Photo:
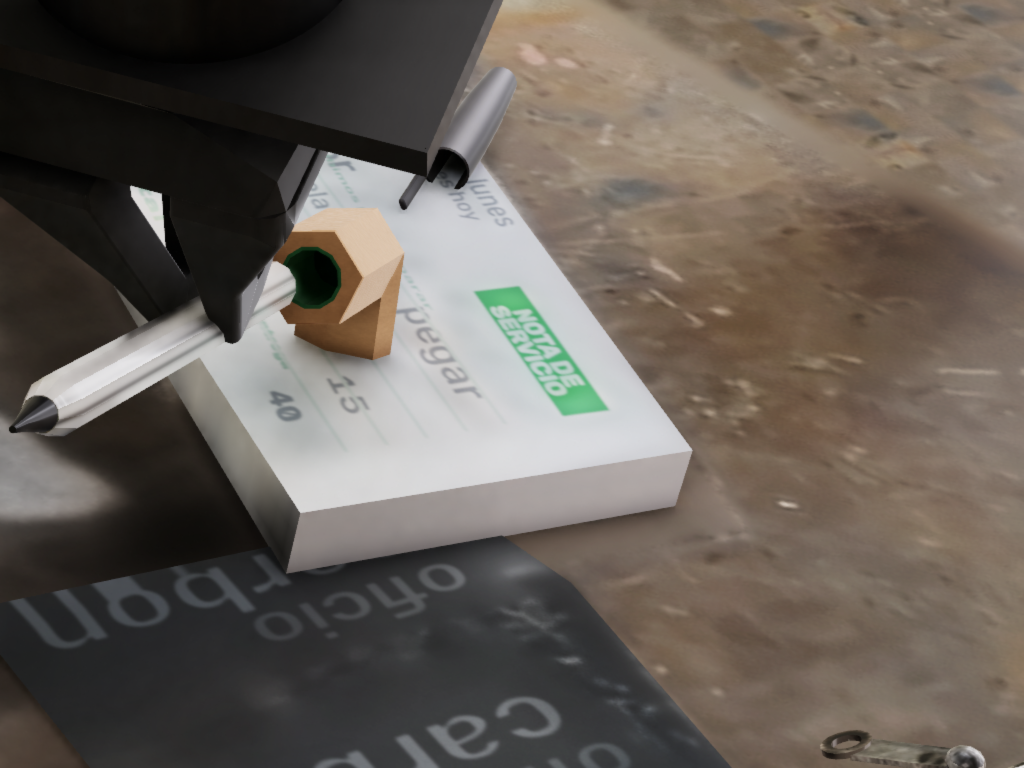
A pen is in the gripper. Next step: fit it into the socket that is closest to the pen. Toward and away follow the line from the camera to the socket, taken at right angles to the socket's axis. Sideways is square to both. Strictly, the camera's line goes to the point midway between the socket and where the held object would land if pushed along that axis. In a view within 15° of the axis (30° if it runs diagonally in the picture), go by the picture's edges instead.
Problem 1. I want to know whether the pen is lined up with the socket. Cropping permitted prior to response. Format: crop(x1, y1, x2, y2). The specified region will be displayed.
crop(210, 170, 390, 350)
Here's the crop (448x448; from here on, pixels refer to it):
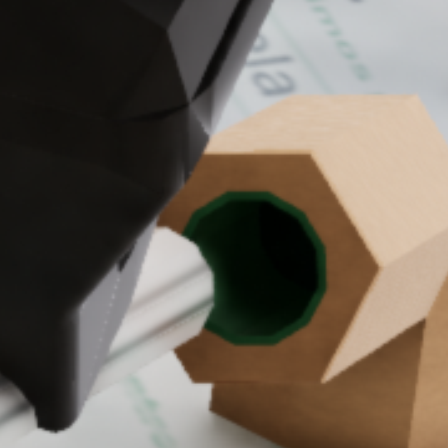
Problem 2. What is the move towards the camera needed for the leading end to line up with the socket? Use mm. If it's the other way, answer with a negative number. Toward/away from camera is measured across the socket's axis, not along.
6
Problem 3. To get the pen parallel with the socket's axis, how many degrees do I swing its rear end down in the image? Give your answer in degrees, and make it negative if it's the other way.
0
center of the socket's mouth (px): (250, 268)
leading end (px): (153, 289)
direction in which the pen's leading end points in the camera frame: [0.20, -0.17, 0.96]
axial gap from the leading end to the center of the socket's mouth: 8 mm
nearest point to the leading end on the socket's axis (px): (225, 282)
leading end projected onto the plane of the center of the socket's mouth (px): (179, 274)
